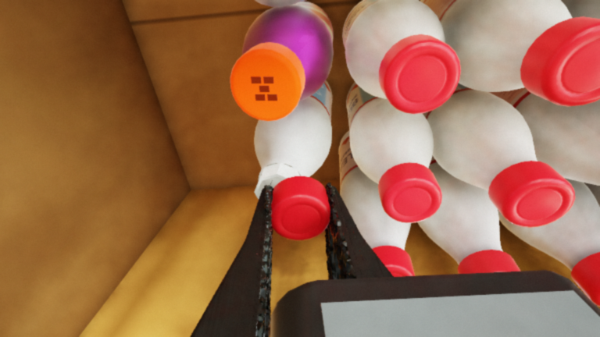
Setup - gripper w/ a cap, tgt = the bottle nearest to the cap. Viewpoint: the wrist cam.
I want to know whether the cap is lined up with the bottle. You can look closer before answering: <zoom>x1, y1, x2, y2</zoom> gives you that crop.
<zoom>220, 110, 380, 270</zoom>
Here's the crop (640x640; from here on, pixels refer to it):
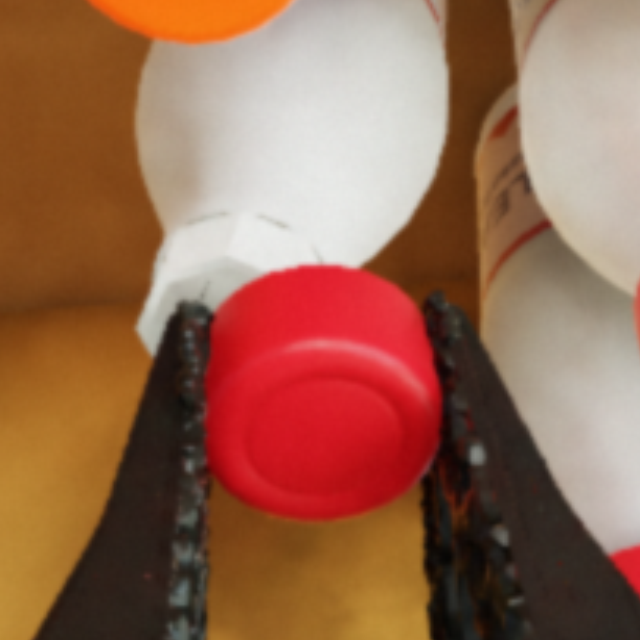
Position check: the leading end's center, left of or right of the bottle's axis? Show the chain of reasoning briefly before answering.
Leading end at (315, 361), bottle at (229, 335)
Gap along the axis ≈ 3.1 mm
Pushed straight on, it lands at (317, 346)
Its miss has a component of 88.6 px right
Scale that way ≈ 7.89 px/mm
Offset = 88.6 / 7.89 = 11.2 mm
Final answer: right
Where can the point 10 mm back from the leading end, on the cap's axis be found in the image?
(320, 415)
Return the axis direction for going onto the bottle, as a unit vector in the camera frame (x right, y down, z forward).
[0.10, -0.52, 0.85]
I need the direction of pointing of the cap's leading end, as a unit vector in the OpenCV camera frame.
[-0.07, -0.54, 0.84]
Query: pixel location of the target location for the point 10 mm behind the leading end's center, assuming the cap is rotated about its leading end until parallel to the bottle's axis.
(305, 413)
